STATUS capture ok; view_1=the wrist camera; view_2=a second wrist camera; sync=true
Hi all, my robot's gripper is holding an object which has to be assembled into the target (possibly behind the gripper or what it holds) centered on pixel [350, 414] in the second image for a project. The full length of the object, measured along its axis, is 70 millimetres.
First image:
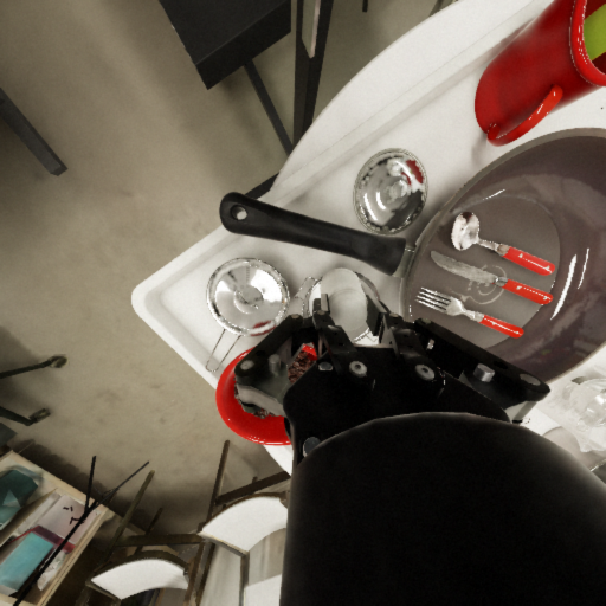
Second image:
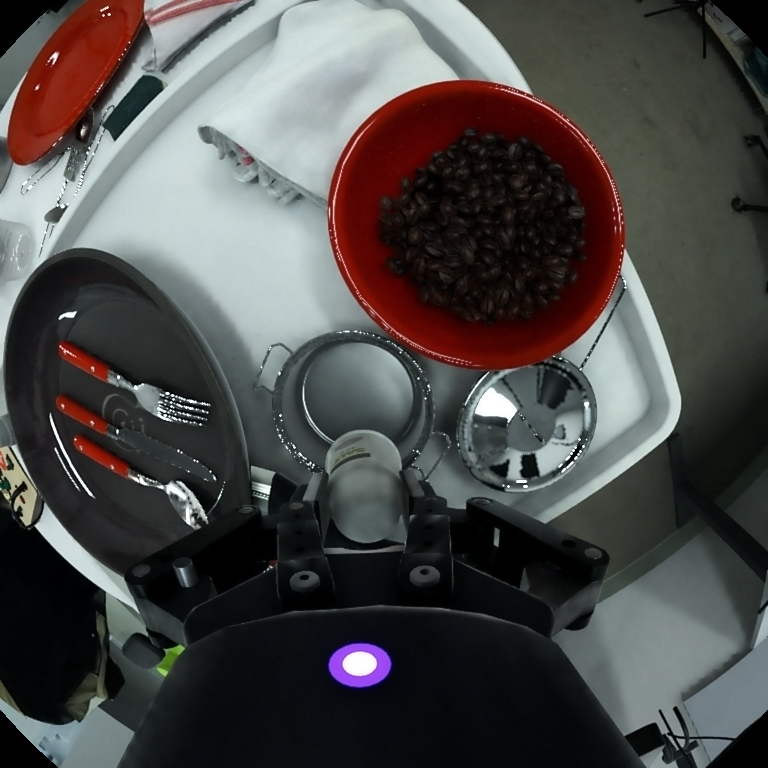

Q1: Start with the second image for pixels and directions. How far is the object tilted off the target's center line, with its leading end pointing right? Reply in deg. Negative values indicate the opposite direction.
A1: -5
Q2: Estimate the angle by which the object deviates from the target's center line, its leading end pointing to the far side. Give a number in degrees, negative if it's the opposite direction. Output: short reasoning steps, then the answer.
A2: Leading end at (363, 465)
50 mm back along its center line: (365, 499)
If it were straight, that would be at (351, 514)
The difference has a component of 17.2 px to the near side
At about 1.67 px/mm, that's 17.2 / 1.67 = 10.3 mm
Its rear end leans asin(10.3 / 50) = 12° that way, so its leading end points to the far side
Answer: 12
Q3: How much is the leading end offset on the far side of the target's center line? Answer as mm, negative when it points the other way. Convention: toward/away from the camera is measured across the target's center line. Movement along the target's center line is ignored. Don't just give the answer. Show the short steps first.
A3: The second image: leading end at (363, 465), target at (350, 414)
The first image: leading end at (339, 287), target at (342, 311)
Let g be the gap along the axis, d the offset away from the second image's camera, and s the offset to the right in the second image
s ≈ 16.7 mm
In the second image it looks 25.8 mm out along the axis: 0.38 g + 0.92 d - 0.1 s = 25.8
In the first image it looks -22.1 mm out along the axis: 0.42 g - 0.43 d - 0.8 s = -22.1
Solving: g = 6.9 mm, d = 27.0 mm
Answer: 27.0
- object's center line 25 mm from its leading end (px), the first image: (342, 296)
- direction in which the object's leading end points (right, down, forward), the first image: [0.07, -0.43, 0.90]
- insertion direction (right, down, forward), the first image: [-0.07, -0.27, 0.96]
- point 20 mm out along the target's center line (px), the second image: (345, 426)
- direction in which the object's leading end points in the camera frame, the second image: [-0.08, -0.09, 0.99]
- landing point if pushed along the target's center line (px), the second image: (364, 460)
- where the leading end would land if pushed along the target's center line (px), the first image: (338, 286)
